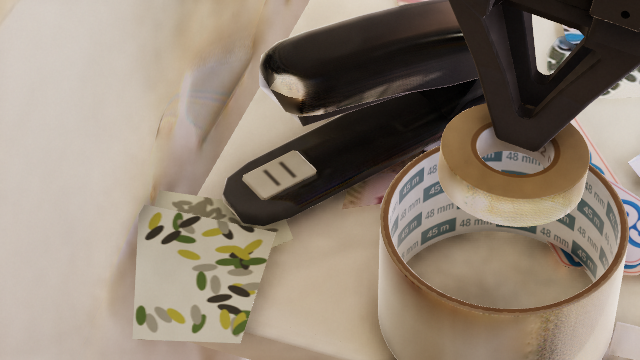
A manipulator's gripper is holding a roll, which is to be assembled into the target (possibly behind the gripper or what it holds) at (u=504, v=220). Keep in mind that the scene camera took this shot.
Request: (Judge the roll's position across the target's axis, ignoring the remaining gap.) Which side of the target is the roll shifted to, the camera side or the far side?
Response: The far side, 2 mm.
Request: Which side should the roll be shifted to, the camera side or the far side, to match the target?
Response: The camera side, 2 mm.
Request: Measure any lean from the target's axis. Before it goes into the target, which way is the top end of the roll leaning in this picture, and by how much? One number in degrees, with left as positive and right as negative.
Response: -3°
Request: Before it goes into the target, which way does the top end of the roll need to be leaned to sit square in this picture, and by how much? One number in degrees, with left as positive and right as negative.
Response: 3°
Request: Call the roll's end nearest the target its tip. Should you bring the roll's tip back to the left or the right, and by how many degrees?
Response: The right, 3°
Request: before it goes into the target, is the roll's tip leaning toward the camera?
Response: yes
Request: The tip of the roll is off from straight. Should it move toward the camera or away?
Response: away
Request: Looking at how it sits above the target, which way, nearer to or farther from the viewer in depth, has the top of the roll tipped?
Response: Away from the viewer
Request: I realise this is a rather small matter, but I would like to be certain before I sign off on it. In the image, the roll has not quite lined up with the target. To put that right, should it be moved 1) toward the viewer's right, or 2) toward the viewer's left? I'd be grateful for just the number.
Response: 2
